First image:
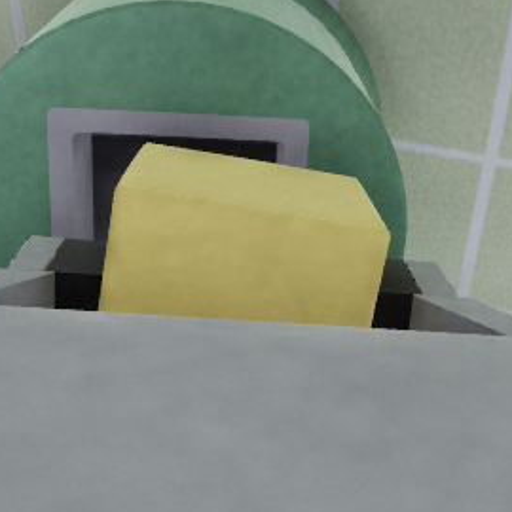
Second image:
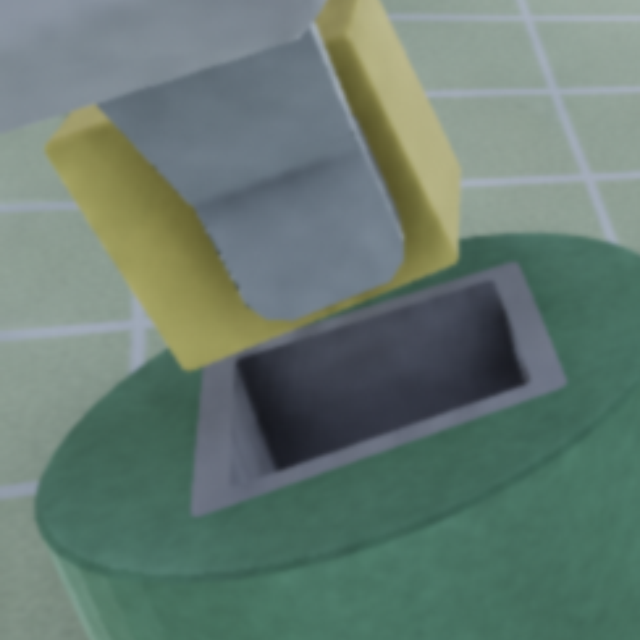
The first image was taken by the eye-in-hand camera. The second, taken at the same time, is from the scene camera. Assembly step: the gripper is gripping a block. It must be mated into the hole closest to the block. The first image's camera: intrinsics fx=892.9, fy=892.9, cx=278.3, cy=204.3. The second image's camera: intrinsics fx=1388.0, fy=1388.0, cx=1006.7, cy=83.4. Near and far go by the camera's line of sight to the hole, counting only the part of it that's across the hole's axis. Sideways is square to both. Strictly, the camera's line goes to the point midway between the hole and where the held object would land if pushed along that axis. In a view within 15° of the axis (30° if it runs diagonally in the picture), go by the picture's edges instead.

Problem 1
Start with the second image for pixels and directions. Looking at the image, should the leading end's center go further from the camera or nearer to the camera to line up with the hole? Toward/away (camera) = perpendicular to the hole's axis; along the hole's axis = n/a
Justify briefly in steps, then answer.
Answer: The second image: leading end at (337, 263), hole at (376, 371)
The first image: leading end at (233, 264), hole at (177, 235)
Let g be the gap along the axis, d the offset away from the second image's camera, and s the offset to the right in the second image
s ≈ -0.3 mm
In the second image it looks 15.8 mm out along the axis: 0.9 g + 0.44 d = 15.8
In the first image it looks 9.6 mm across the axis (right is positive): 0.98 d + 0.19 s = 9.6
Solving: g = 12.7 mm, d = 9.9 mm
Final answer: nearer
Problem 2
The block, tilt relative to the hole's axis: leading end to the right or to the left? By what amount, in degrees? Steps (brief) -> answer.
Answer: Leading end at (337, 263)
10 mm back along its center line: (303, 201)
If it were straight, that would be at (315, 197)
The difference has a component of 12.7 px to the left
At about 8.31 px/mm, that's 12.7 / 8.31 = 1.5 mm
Its rear end leans asin(1.5 / 10) = 9° that way, so its leading end points to the right
Final answer: 9° right
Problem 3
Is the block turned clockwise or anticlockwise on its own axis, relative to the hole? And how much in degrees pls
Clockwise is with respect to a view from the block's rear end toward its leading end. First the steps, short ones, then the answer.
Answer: Across its leading end, its midline runs from (207, 314) to (462, 213)
Matched to the hole, that would run from (205, 321) to (461, 207)
So it's rolled about 7° clockwise
Final answer: 7° clockwise
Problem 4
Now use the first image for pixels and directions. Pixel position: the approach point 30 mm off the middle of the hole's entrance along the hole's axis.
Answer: (163, 320)
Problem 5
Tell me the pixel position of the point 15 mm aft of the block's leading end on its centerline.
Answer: (235, 294)
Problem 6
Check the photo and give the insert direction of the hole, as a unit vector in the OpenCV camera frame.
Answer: [-0.04, -0.37, 0.93]
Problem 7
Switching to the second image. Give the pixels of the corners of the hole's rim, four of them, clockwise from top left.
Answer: (234, 360), (494, 278), (532, 383), (228, 488)
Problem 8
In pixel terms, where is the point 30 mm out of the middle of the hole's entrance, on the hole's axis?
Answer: (308, 170)
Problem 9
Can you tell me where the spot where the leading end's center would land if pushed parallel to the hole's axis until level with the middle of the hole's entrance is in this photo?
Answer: (364, 342)
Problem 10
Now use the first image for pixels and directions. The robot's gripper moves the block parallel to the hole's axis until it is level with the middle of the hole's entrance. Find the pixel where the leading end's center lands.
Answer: (233, 232)
